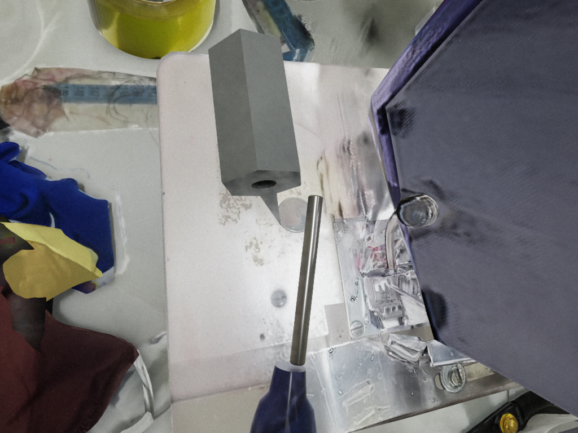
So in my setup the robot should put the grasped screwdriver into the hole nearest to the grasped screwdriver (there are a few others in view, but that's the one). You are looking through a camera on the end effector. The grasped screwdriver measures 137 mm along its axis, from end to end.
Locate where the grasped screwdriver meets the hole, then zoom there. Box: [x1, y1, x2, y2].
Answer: [230, 110, 440, 320]
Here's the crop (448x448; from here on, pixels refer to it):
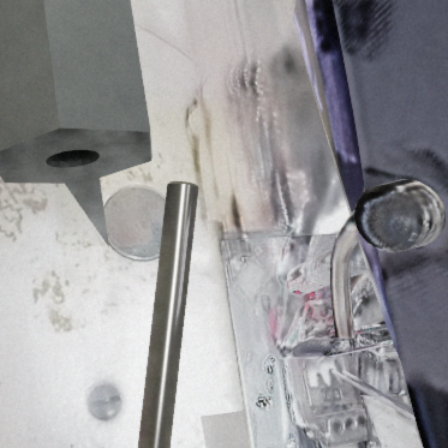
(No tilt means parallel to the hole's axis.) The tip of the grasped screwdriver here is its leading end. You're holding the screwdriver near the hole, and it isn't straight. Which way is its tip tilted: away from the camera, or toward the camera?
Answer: toward
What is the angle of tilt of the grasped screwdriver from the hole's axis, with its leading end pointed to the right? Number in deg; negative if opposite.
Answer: 14
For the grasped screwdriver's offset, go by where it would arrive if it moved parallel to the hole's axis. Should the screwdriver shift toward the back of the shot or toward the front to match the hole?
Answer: Toward the front
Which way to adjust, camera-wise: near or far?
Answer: Near.
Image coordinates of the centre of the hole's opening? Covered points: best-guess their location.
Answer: [72, 159]
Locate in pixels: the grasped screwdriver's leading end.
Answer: [183, 183]
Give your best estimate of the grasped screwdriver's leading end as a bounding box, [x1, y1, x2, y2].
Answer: [167, 180, 199, 186]
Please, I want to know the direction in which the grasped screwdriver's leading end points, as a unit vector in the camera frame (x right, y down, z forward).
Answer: [0.10, -0.99, 0.08]
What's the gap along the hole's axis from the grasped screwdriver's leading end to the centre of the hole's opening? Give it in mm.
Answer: 2.8 mm
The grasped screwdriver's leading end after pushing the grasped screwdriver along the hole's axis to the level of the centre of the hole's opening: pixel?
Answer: [180, 165]
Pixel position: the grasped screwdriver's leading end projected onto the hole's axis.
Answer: [75, 178]
